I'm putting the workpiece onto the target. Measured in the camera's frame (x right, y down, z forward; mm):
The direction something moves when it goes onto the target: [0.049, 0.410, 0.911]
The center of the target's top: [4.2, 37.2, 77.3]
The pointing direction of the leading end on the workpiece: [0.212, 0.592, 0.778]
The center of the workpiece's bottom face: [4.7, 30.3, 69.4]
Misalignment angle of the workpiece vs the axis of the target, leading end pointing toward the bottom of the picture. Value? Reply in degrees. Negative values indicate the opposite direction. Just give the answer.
13

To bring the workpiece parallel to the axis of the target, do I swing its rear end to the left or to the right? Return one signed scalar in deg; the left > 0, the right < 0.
-10

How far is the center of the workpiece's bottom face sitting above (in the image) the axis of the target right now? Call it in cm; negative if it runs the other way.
0.30

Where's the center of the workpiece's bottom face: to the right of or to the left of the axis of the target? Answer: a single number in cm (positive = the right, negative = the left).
0.10
